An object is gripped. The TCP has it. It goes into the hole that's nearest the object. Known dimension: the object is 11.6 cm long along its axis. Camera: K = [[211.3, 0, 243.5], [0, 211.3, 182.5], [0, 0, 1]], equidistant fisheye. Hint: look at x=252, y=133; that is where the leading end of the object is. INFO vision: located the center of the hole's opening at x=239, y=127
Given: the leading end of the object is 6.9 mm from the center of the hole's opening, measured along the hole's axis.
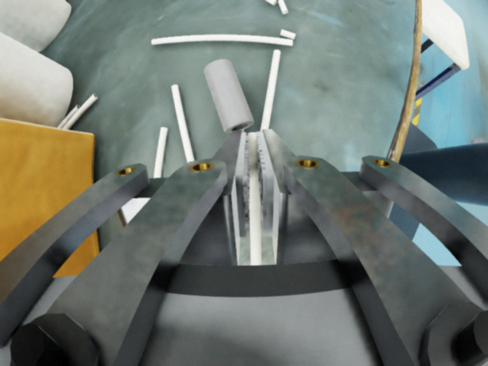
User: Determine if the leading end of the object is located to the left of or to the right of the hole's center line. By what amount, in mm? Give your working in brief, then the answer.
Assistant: Leading end at x=252, y=133, hole at x=239, y=127
Gap along the axis ≈ 6.9 mm
Pushed straight in, it lands at x=248, y=121
Its miss has a component of 9.8 px to the right
Scale that way ≈ 1.86 px/mm
Offset = 9.8 / 1.86 = 5.3 mm
Final answer: 5.3 mm right
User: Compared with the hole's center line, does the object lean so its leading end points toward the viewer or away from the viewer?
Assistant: Away
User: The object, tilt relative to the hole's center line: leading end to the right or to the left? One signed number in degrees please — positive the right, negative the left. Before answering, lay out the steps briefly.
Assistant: Leading end at x=252, y=133
50 mm back along its center line: x=255, y=232
If it were straight, that would be at x=283, y=224
The difference has a component of 28.4 px to the left
At about 1.96 px/mm, that's 28.4 / 1.96 = 14.5 mm
Its rear end leans asin(14.5 / 50) = 17° that way, so its leading end points to the right
Final answer: 17
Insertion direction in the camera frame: [-0.33, -0.94, -0.02]
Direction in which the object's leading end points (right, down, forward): [-0.03, -0.99, 0.11]
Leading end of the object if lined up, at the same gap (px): x=243, y=139
